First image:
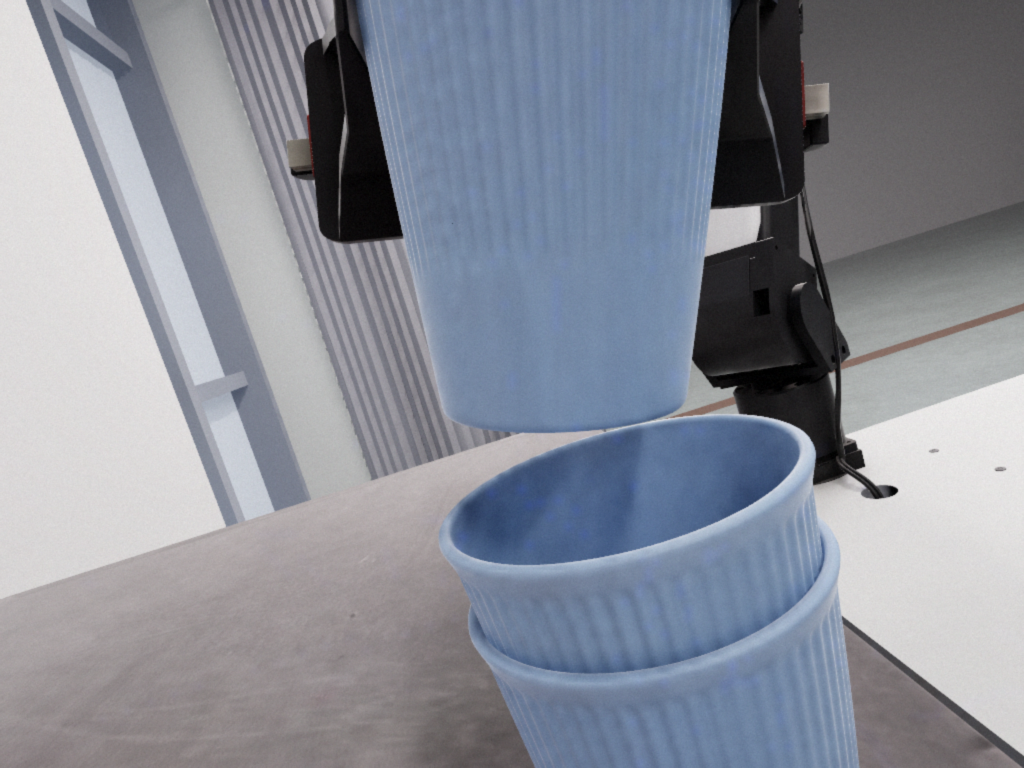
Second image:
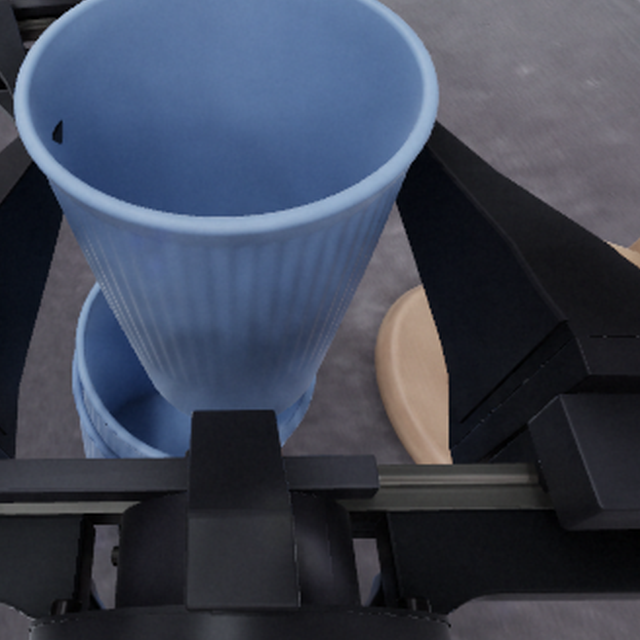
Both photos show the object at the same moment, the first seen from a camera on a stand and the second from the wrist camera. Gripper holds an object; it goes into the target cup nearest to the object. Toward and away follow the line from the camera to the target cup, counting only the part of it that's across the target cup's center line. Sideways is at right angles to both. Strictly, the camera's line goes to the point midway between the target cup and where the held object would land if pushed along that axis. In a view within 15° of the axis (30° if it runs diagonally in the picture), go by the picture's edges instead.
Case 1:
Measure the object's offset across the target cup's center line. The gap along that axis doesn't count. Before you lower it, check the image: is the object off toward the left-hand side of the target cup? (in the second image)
No

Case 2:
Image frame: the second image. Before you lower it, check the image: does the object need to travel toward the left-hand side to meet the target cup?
Yes

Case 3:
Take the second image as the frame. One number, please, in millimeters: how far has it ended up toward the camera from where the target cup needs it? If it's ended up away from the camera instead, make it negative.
+5 mm

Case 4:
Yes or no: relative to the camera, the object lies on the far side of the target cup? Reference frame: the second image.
No

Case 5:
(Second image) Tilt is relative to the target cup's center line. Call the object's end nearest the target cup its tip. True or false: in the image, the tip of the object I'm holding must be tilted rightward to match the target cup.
False
